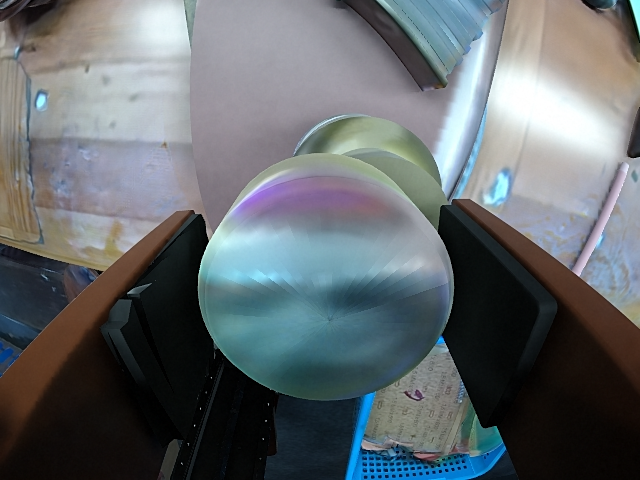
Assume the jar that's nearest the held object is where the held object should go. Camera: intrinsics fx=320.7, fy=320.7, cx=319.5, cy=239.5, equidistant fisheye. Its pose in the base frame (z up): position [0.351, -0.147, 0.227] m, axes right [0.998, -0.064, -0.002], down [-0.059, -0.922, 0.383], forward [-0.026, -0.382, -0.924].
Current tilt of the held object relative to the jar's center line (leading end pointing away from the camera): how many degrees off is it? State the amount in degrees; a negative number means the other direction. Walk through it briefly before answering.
Leading end at (323, 259)
20 mm back along its center line: (326, 311)
If it were straight, that would be at (324, 309)
The difference has a component of 2.2 px away from the camera
At about 4.71 px/mm, that's 2.2 / 4.71 = 0.5 mm
Its back end leans asin(0.5 / 20) = 1° that way, so its leading end points toward the camera
Answer: -1
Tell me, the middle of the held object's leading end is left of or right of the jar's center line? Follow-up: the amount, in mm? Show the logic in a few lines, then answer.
Leading end at (323, 259), jar at (381, 229)
Gap along the axis ≈ 10.2 mm
Pushed straight on, it lands at (323, 242)
Its miss has a component of 60.0 px left
Scale that way ≈ 3.89 px/mm
Offset = 60.0 / 3.89 = 15.4 mm
Answer: Left, 15.4 mm
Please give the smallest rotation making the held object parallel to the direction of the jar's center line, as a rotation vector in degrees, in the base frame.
[-1, -1, 0]
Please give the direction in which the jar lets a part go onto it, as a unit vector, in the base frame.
[0.00, 0.00, -1.00]
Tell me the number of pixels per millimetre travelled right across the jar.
3.9
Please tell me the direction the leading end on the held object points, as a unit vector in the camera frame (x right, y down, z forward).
[-0.02, -0.40, 0.92]
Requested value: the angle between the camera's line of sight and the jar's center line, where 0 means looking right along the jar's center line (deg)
23°
